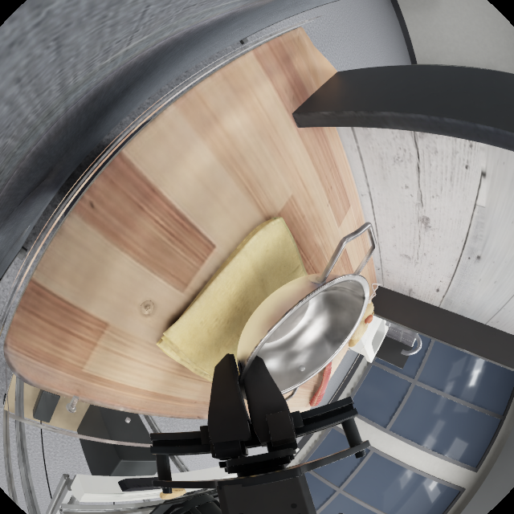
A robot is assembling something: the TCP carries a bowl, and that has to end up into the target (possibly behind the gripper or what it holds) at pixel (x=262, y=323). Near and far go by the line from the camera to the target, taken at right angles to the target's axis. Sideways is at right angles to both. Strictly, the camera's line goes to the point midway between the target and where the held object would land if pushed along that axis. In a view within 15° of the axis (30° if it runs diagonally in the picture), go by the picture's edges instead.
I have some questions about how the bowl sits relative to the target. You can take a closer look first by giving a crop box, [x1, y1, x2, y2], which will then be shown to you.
[100, 180, 420, 500]
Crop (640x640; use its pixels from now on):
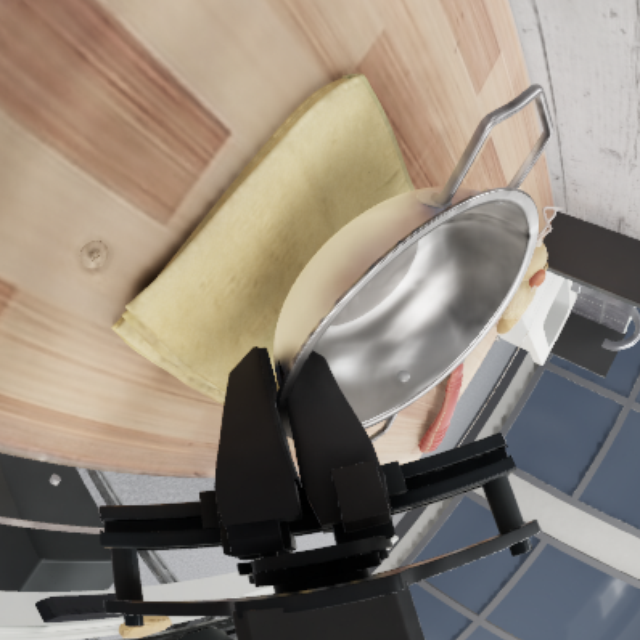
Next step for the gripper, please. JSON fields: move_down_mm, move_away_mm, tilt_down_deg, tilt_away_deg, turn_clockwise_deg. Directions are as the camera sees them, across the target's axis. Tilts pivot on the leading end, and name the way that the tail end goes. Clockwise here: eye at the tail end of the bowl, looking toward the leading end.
{"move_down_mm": 10.2, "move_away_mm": -0.3, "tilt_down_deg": -15, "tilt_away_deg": 0, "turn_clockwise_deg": 0}
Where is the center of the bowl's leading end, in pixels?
(363, 273)
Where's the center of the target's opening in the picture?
(325, 286)
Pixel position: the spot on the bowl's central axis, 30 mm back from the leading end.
(424, 335)
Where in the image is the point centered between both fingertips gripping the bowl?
(276, 363)
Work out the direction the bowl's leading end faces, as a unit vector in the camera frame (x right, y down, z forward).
[-0.53, -0.47, 0.71]
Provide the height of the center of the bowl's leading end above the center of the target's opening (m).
0.0101 m
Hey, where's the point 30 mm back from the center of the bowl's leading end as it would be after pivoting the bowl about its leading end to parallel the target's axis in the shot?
(440, 314)
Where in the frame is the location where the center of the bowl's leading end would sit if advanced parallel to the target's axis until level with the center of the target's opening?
(341, 261)
